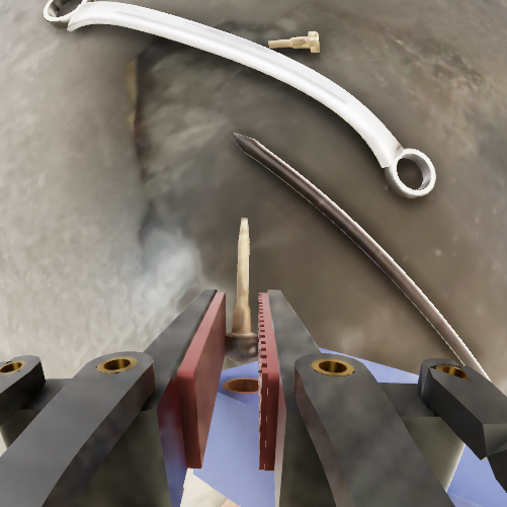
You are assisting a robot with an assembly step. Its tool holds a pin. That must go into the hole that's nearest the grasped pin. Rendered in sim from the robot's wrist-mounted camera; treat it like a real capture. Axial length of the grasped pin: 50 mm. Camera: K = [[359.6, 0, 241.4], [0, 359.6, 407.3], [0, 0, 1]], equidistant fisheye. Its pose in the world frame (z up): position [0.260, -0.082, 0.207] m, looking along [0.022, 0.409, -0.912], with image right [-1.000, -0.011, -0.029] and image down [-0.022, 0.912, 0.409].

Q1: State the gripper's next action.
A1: Move the pin 2 mm to the right and 3 mm toward the viewer. Then slide it straight in.

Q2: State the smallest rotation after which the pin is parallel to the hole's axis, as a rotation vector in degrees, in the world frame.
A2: [-1, 0, 1]

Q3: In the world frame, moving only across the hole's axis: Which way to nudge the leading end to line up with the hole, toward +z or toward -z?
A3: +z

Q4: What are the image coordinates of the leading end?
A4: (240, 359)

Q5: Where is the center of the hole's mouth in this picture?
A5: (246, 385)

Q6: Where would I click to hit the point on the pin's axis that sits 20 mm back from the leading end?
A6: (242, 303)

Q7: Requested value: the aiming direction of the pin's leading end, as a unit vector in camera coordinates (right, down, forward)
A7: [-0.03, 0.92, 0.40]

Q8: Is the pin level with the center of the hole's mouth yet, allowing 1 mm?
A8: no

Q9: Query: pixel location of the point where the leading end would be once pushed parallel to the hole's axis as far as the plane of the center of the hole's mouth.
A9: (240, 382)
